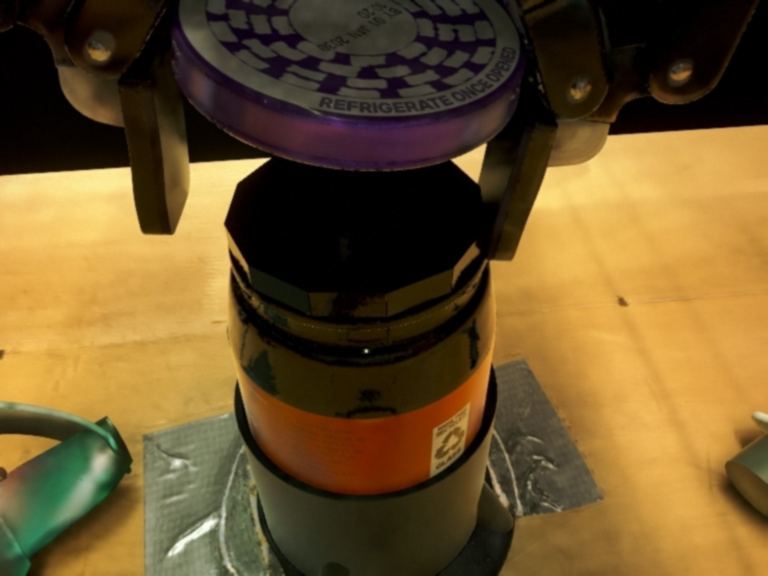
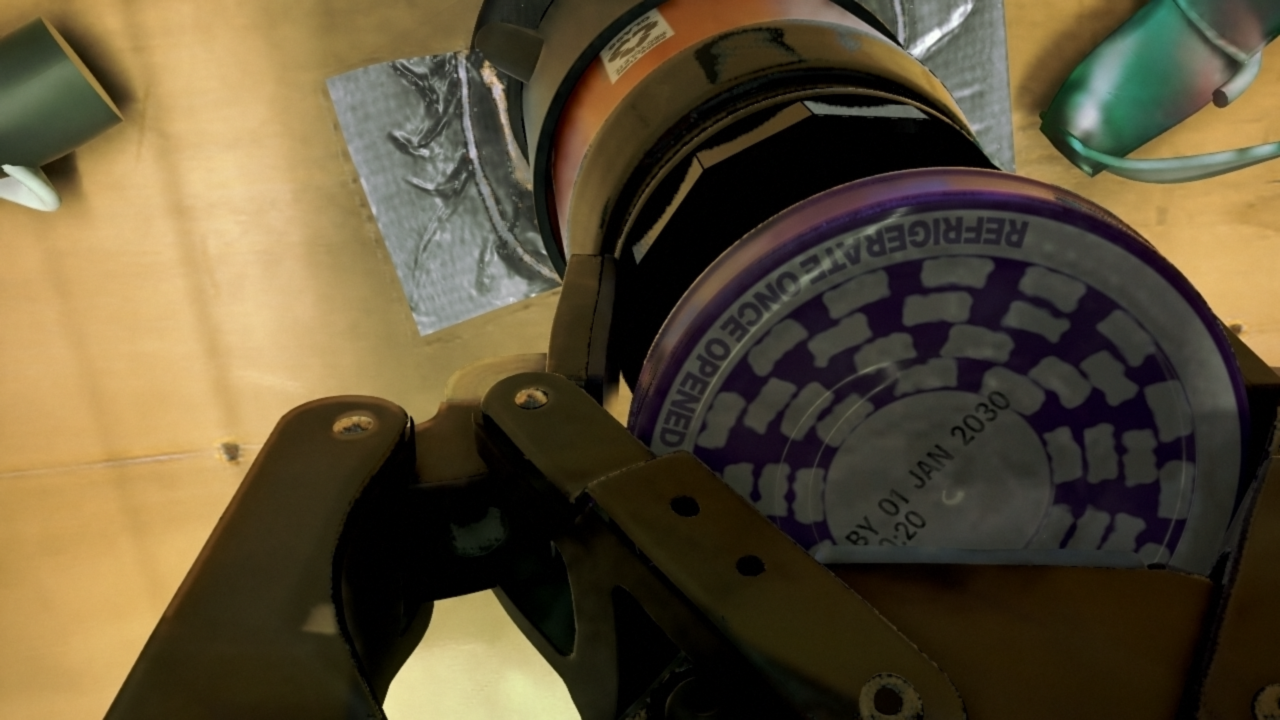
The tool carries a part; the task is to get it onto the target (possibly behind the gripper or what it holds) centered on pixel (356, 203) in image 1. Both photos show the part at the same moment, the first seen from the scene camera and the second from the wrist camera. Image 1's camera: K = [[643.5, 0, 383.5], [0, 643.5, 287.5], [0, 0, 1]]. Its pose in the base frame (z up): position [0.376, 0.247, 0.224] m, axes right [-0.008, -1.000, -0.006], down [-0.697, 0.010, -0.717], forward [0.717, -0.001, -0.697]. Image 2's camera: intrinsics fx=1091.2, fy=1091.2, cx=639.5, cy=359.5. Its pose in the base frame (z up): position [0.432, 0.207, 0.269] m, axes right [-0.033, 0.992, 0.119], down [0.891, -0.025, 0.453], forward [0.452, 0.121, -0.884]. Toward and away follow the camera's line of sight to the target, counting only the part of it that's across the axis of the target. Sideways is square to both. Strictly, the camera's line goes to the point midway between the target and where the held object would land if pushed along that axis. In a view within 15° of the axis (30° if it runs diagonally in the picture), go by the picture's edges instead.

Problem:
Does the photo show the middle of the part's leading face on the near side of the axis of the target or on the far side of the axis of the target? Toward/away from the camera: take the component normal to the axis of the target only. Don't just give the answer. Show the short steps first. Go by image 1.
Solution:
Image 1: leading end at (350, 60), target at (356, 203)
Image 2: leading end at (919, 459), target at (838, 322)
Let g be the gap along the axis, d the offset away from image 1's camera, and s the offset to the right in image 1
s ≈ 0.1 mm
In image 1 it looks 27.8 mm out along the axis: 0.8 g + 0.6 d = 27.8
In image 2 it looks -0.9 mm across the axis (right is positive): -0.55 d - 0.84 s = -0.9
Solving: g = 33.6 mm, d = 1.5 mm
Final answer: far side
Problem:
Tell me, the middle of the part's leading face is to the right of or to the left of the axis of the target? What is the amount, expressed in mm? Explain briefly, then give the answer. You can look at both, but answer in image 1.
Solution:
Leading end at (350, 60), target at (356, 203)
Gap along the axis ≈ 33.6 mm
Pushed straight on, it lands at (356, 199)
Its miss has a component of 0.5 px right
Scale that way ≈ 4.34 px/mm
Offset = 0.5 / 4.34 = 0.1 mm
Final answer: right, 0.1 mm
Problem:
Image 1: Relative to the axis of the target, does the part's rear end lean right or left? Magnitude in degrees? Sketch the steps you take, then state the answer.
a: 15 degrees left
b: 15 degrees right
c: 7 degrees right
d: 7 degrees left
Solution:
Leading end at (350, 60)
10 mm back along its center line: (355, 10)
If it were straight, that would be at (348, 7)
The difference has a component of 6.9 px right
At about 5.44 px/mm, that's 6.9 / 5.44 = 1.3 mm
Its rear end leans asin(1.3 / 10) = 7° that way, so its leading end points left
Final answer: c
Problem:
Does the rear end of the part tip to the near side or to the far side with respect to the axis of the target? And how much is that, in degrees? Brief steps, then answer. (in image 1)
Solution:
If it were straight, the part would be seen about 65° from end-on
It's seen about 59° from end-on
Its rear end leans 65 - 59 = 6° to the near side, so its leading end points to the far side
Final answer: near side, 6 degrees
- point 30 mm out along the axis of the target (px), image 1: (350, 80)
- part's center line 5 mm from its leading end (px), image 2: (929, 480)
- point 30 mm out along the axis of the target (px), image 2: (910, 432)
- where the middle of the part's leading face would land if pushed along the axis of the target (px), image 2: (836, 332)
